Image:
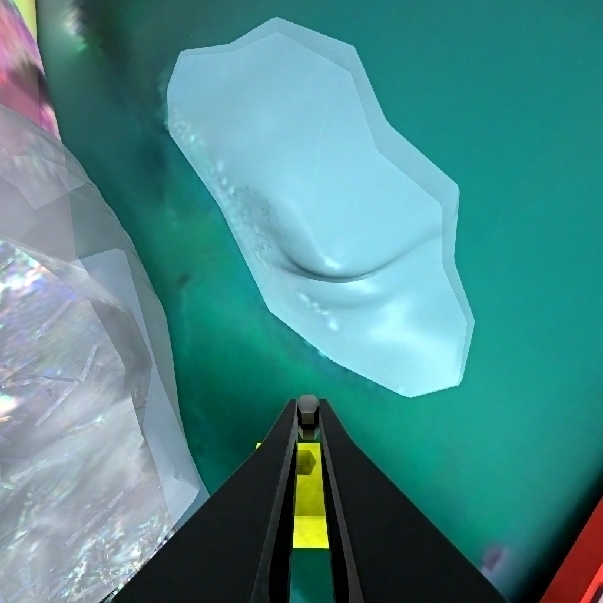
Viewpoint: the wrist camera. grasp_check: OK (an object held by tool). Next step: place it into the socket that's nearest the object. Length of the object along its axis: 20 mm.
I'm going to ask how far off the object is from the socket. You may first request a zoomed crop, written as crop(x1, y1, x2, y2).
crop(250, 360, 370, 480)
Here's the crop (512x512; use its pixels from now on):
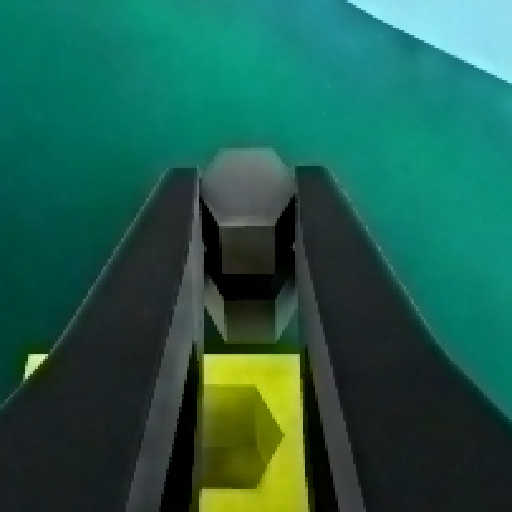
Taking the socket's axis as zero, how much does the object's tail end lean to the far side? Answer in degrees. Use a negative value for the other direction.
-5.1
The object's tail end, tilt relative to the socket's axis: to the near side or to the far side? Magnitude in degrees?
5.1° to the near side
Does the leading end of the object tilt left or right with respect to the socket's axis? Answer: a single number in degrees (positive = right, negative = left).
+0.5
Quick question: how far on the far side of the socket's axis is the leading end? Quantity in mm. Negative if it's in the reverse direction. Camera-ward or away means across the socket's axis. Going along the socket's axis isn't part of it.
-0.5
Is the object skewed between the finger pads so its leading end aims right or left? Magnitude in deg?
0.1° right
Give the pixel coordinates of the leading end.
[251, 305]
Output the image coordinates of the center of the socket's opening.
[226, 434]
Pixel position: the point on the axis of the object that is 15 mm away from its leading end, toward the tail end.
[247, 214]
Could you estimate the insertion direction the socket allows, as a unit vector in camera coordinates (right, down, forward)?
[0.03, 0.90, 0.44]
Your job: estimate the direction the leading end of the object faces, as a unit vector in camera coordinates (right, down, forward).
[0.04, 0.86, 0.51]
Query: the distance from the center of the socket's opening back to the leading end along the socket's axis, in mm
22.4
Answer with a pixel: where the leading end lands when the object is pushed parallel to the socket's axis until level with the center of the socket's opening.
[254, 438]
